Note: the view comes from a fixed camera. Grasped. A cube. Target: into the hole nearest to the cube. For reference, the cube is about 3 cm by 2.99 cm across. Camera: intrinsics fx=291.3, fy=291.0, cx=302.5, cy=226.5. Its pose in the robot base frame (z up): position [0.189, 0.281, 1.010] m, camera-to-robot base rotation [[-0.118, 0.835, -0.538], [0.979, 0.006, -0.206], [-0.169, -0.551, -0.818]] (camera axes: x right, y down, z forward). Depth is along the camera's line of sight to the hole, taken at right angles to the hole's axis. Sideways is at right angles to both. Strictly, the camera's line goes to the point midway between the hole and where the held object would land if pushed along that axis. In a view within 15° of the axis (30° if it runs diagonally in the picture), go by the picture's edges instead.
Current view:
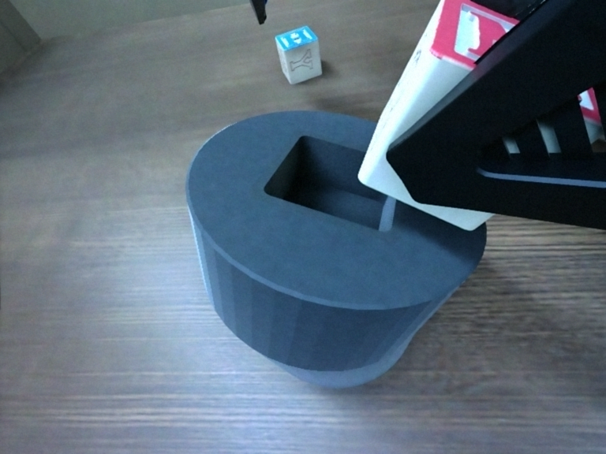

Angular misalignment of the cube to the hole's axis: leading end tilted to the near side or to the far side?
far side
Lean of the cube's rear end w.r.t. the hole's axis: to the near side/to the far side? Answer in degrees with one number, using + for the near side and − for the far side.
+9
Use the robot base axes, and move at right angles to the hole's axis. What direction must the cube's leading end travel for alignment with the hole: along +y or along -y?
-y
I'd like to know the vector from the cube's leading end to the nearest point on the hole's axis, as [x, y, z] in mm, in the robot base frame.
[-5.6, -19.3, 4.3]
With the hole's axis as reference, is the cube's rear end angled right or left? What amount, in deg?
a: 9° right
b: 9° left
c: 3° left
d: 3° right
a
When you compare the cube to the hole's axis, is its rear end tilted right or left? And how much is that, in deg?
right, 9°
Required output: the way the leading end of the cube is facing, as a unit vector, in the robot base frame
[0.01, -0.37, -0.93]
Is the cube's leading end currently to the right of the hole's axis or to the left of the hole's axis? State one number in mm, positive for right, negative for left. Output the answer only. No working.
+20.6
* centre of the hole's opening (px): [339, 175]
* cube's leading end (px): [422, 167]
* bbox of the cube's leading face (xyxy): [355, 113, 477, 234]
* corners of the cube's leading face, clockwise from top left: [381, 113], [477, 155], [473, 234], [355, 182]
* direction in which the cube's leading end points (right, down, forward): [-0.21, 0.52, 0.83]
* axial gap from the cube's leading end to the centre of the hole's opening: 10.9 mm
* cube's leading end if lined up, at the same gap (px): [347, 143]
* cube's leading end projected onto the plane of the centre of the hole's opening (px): [406, 198]
